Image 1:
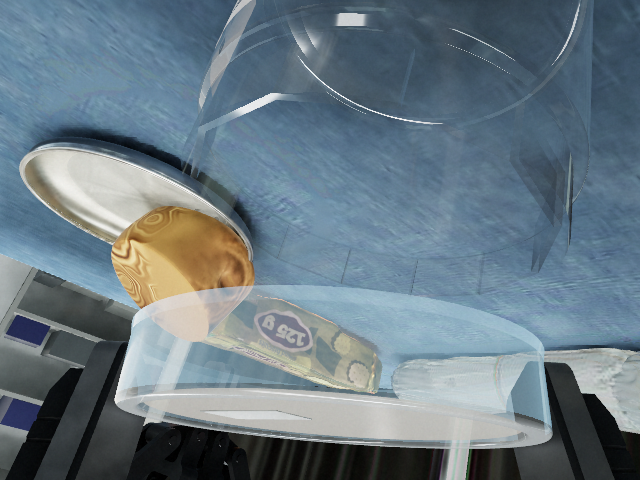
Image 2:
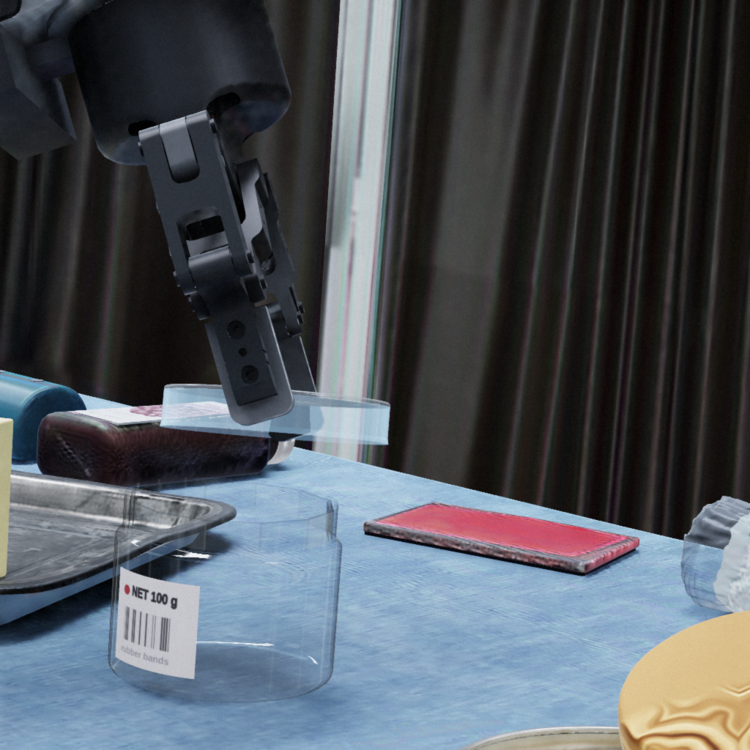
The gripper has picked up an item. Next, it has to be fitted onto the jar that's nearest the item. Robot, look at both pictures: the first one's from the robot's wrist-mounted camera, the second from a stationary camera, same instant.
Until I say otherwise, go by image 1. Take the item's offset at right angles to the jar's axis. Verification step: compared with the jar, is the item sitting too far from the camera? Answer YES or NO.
YES
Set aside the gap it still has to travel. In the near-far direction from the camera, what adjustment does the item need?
Move it nearer the camera.
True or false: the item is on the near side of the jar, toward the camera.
False
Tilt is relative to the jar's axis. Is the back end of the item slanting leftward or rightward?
It slants rightward.
